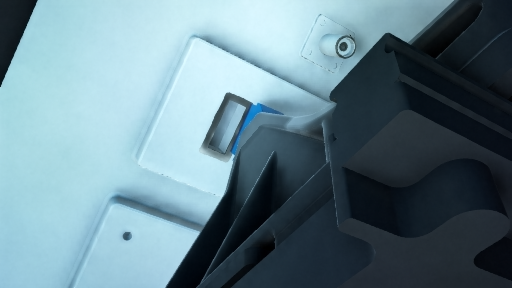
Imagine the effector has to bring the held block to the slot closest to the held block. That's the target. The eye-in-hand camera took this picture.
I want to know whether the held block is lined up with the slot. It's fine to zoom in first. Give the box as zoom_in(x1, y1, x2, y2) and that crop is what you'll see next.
zoom_in(180, 70, 280, 170)
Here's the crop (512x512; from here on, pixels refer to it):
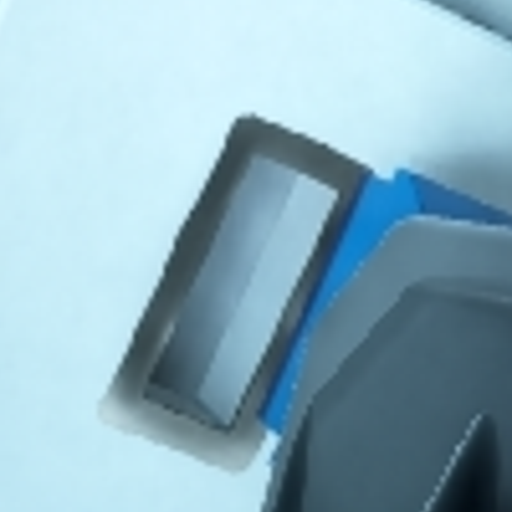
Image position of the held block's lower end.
(349, 310)
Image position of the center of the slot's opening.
(242, 295)
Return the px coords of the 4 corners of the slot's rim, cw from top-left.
(254, 151), (345, 193), (230, 435), (138, 397)
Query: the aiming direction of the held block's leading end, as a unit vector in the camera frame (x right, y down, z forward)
[-0.30, -0.23, 0.93]
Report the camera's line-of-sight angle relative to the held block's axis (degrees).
21
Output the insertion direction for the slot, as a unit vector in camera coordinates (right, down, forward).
[-0.31, -0.23, 0.92]
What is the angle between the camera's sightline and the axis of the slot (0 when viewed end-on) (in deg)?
19
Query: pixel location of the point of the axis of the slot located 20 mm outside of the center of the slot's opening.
(321, 356)
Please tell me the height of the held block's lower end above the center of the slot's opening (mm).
12
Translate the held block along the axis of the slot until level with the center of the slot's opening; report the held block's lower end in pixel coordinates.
(300, 275)
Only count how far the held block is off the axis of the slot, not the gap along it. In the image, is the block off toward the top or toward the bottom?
Top
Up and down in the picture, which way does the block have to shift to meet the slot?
Down
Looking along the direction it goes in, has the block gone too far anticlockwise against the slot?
Yes
